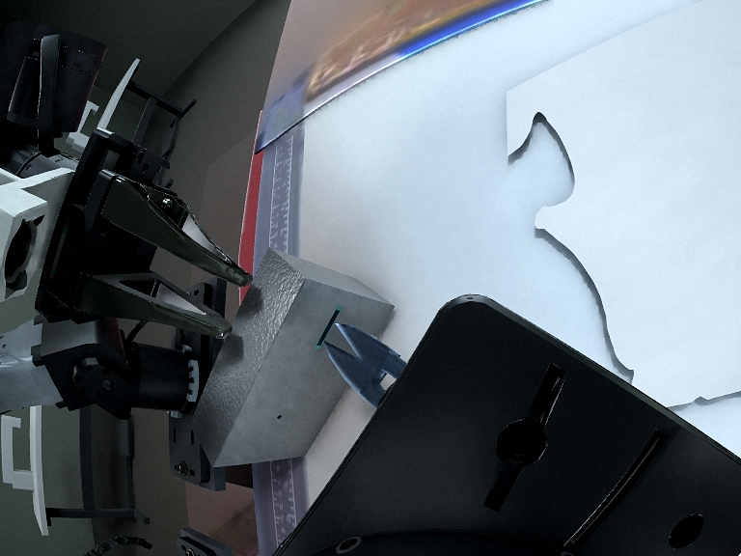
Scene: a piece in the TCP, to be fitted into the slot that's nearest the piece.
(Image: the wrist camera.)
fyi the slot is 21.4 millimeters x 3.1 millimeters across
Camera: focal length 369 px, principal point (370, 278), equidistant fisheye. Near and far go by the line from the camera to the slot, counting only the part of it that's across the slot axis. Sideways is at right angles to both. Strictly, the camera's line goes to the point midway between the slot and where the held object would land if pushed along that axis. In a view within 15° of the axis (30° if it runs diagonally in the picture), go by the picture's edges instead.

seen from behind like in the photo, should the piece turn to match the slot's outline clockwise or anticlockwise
anticlockwise

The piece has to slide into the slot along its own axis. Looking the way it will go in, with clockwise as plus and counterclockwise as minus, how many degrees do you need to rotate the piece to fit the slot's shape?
-7°

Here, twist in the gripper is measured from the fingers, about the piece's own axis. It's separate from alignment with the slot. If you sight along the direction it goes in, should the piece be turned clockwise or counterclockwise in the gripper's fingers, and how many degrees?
Counterclockwise, 7 degrees

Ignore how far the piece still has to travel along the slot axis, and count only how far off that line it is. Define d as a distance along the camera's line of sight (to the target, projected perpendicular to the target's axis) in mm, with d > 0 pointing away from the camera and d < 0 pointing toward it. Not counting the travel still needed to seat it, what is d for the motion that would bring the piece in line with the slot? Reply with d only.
10

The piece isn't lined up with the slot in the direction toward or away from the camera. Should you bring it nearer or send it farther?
Farther
